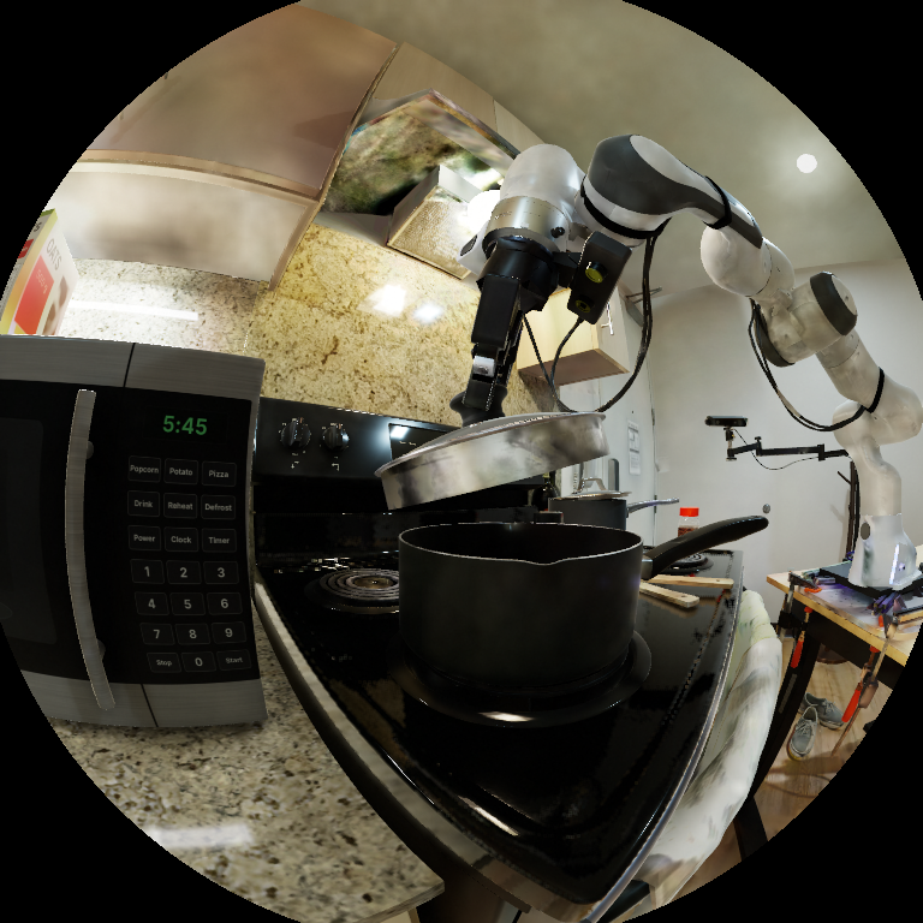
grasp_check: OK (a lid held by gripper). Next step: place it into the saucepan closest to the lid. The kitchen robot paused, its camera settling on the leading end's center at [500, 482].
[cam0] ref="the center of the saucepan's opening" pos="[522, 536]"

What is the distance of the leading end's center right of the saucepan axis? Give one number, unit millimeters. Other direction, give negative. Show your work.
Leading end at [500, 482], saucepan at [522, 536]
Gap along the axis ≈ 45.7 mm
Pushed straight in, it lands at [499, 534]
Its miss has a component of 23.0 px left
Scale that way ≈ 1.15 px/mm
Offset = 23.0 / 1.15 = 20.0 mm
=> -20.0

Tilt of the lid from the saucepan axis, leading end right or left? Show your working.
Leading end at [500, 482]
50 mm back along its center line: [486, 428]
If it were straight, that would be at [500, 426]
The difference has a component of 14.1 px left
At about 1.12 px/mm, that's 14.1 / 1.12 = 12.6 mm
Its top leans asin(12.6 / 50) = 15° that way, so its leading end points right
=> Right

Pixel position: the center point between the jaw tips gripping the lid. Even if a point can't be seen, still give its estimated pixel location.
[477, 418]

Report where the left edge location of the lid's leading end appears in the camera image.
[395, 507]

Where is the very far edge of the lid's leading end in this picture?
[502, 481]

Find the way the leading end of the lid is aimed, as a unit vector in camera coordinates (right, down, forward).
[0.24, 0.97, -0.07]

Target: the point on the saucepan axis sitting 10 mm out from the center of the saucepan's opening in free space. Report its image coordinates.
[522, 524]
